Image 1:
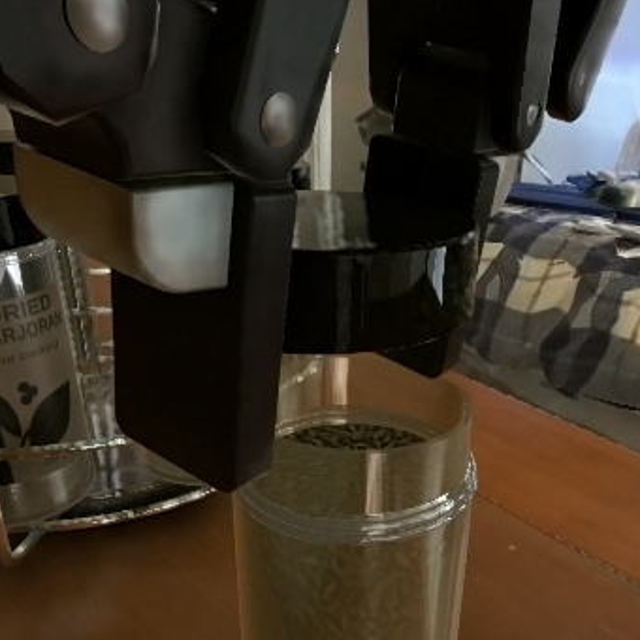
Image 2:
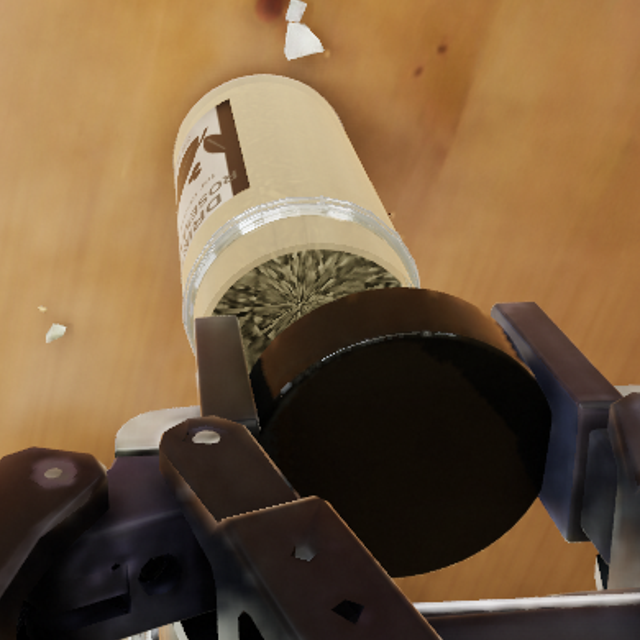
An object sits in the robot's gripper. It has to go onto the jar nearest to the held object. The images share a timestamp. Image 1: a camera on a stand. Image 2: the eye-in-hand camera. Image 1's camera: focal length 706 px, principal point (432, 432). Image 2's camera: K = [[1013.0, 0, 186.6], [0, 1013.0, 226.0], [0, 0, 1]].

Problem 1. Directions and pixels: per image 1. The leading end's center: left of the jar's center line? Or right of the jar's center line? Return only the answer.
left
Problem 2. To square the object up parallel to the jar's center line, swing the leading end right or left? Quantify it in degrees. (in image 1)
left, 1°
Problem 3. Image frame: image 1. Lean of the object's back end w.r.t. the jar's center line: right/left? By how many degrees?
left, 1°
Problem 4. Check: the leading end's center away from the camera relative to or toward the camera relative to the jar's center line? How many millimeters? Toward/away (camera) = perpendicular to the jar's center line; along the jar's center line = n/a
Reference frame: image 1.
toward, 6 mm
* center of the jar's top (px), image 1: (356, 397)
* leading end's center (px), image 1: (323, 301)
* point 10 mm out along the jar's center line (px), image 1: (358, 341)
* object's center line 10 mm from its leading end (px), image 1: (321, 232)
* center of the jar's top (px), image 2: (312, 346)
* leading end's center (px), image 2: (382, 412)
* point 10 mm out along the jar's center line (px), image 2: (321, 380)
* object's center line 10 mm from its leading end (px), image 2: (398, 454)
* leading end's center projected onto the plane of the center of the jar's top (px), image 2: (359, 348)
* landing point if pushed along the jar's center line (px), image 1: (322, 412)
